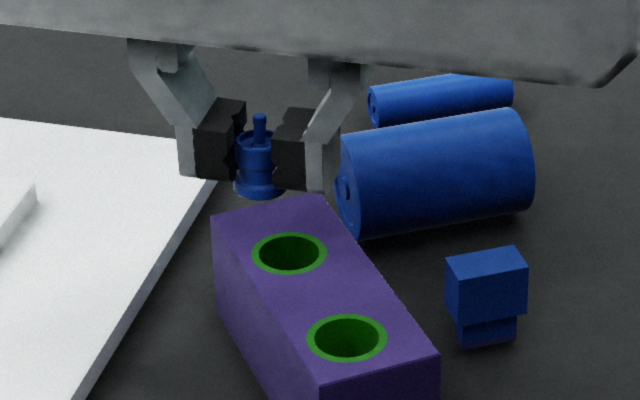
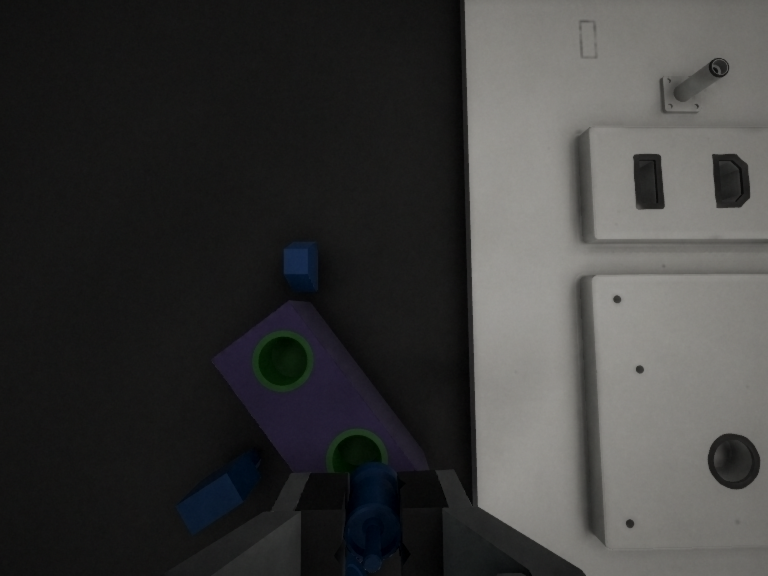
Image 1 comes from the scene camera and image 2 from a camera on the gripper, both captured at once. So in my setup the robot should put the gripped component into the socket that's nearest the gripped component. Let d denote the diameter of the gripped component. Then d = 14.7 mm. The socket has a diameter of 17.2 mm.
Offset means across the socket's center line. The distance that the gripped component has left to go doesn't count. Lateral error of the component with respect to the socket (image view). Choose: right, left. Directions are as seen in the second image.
Right
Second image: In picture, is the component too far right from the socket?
Yes
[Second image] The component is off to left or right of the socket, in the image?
Right
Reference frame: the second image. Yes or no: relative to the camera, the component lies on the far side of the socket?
No
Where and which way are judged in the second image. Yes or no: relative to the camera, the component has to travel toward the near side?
No
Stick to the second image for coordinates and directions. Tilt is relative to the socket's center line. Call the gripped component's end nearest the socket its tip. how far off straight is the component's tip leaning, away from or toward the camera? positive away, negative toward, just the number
-6°
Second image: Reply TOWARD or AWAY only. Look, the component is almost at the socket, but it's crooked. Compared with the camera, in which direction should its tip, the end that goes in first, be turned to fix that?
AWAY
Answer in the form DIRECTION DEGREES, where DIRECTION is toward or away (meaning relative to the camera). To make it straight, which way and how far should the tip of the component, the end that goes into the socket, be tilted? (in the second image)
away 6
